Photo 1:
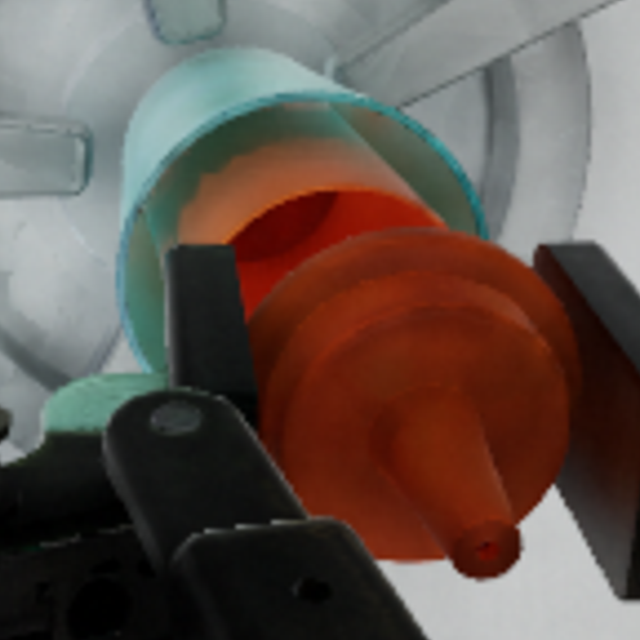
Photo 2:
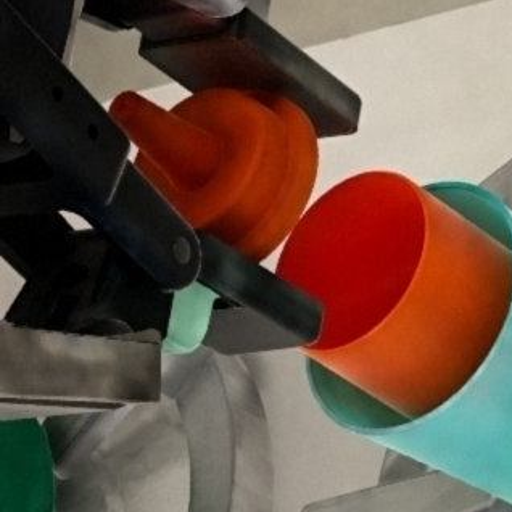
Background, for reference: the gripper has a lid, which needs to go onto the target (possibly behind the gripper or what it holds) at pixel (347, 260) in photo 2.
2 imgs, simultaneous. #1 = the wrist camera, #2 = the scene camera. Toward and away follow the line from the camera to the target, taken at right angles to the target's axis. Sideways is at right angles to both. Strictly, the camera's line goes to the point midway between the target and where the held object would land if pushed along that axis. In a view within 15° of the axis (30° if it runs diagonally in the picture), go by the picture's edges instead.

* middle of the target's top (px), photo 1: [335, 326]
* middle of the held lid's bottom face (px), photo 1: [399, 389]
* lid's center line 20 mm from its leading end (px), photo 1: [454, 490]
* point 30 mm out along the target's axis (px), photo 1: [392, 427]
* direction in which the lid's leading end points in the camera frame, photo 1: [-0.04, -0.38, 0.93]
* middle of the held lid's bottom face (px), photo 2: [232, 190]
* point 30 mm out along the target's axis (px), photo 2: [232, 186]
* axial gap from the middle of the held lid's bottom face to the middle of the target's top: 2.7 cm
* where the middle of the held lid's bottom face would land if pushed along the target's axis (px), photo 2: [336, 255]
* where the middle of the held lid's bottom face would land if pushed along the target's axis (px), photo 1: [346, 303]
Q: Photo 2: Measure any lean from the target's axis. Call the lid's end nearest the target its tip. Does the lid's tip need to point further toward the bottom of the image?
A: No
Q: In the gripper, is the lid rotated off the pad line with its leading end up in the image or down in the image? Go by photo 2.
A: down
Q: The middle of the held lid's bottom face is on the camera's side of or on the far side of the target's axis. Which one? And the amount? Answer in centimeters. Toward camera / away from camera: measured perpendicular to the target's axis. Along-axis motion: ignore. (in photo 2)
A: far side, 0.3 cm
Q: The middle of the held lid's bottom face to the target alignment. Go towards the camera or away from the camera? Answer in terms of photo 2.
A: towards
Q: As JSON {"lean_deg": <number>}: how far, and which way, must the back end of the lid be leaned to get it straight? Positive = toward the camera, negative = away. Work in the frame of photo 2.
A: {"lean_deg": -3.4}
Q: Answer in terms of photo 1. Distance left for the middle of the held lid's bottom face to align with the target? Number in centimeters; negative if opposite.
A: 0.3
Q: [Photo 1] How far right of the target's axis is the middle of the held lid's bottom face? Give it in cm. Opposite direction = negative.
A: 0.3
